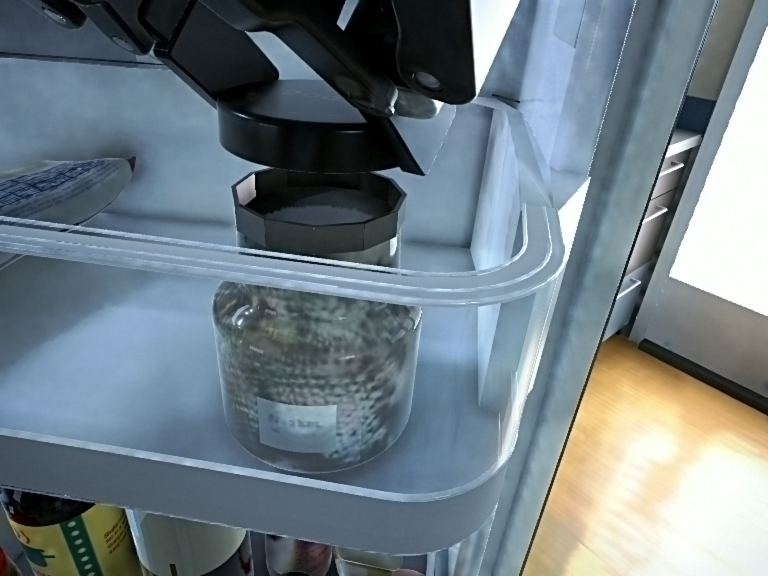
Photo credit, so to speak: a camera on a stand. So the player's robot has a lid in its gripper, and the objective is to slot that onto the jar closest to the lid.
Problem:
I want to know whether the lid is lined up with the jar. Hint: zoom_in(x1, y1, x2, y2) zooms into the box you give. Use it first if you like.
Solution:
zoom_in(150, 30, 470, 350)
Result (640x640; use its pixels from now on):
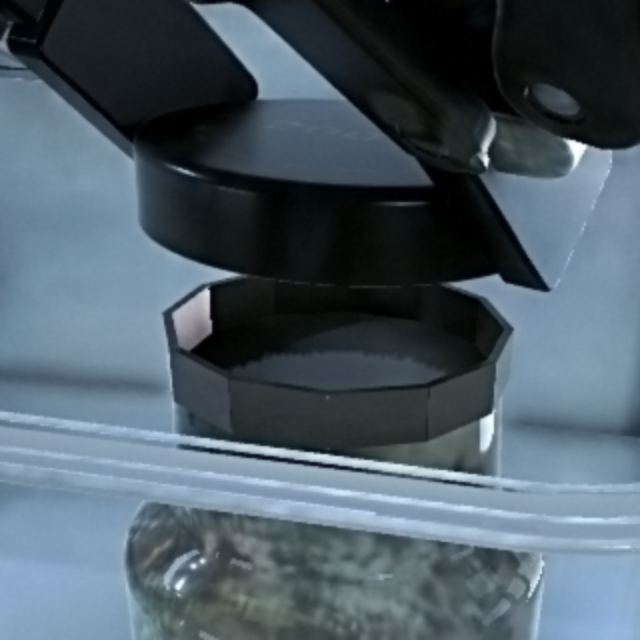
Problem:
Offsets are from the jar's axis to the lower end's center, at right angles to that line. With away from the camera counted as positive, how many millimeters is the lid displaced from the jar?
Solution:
1.7 mm
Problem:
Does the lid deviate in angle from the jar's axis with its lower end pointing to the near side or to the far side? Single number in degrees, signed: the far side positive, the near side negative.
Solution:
-1
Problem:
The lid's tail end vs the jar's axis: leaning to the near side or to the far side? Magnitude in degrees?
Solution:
1° to the far side
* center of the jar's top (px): (340, 319)
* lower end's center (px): (349, 221)
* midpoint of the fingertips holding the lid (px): (388, 194)
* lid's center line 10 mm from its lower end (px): (350, 150)
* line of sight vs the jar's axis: 69°
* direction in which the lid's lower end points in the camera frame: [-0.07, 0.86, 0.51]
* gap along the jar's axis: 14.4 mm
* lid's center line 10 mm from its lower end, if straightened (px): (350, 150)
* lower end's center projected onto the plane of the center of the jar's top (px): (347, 315)
